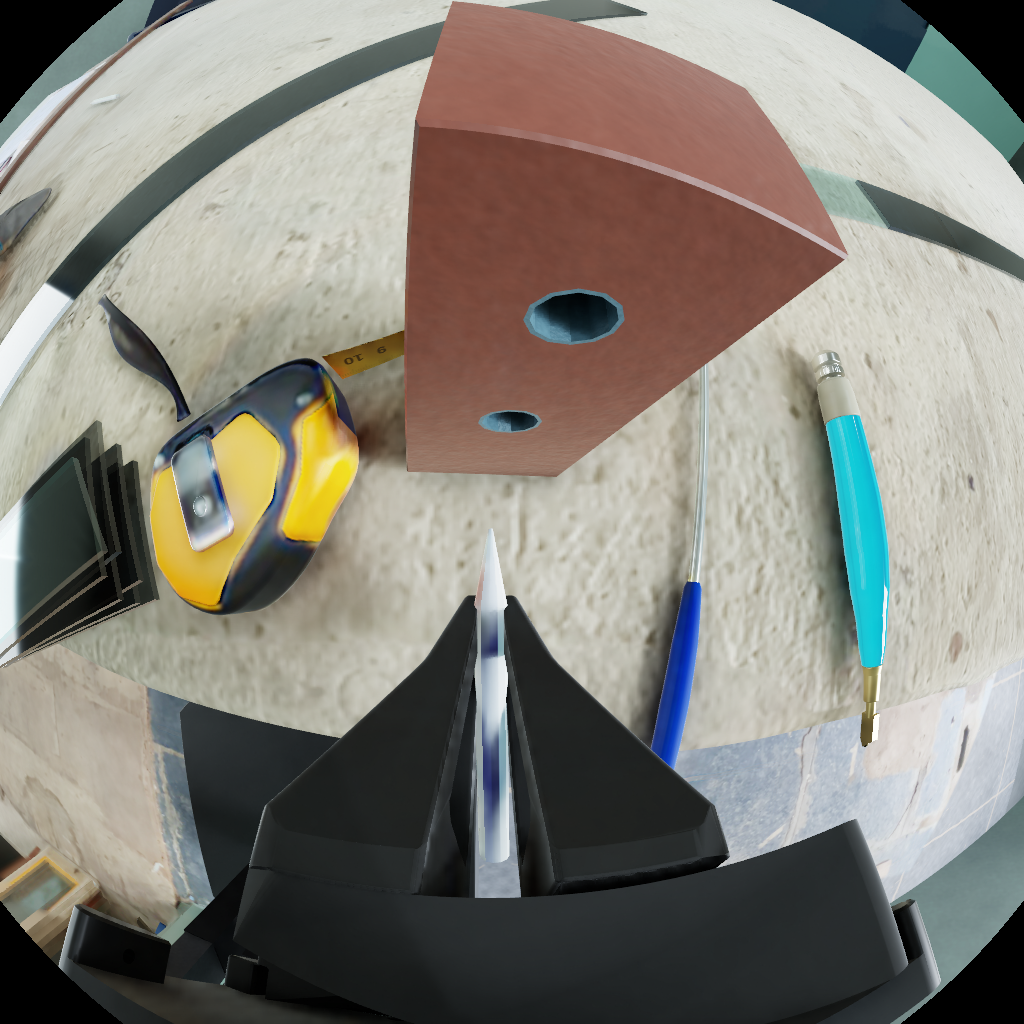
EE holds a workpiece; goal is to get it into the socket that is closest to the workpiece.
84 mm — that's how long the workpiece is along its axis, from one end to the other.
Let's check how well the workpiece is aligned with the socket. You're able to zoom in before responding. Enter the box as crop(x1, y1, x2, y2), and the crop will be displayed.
crop(330, 380, 630, 680)
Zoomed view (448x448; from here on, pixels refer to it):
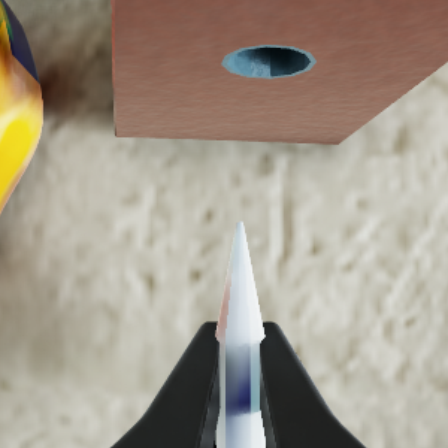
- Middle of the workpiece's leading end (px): (239, 222)
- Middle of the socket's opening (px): (268, 62)
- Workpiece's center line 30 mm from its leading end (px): (240, 415)
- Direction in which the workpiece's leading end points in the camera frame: [-0.01, -0.99, 0.16]
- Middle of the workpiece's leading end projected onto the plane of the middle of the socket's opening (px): (238, 78)
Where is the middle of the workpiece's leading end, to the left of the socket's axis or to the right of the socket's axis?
Left
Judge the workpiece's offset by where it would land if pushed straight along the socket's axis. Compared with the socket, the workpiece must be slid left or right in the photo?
Right
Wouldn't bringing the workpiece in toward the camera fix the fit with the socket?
Yes
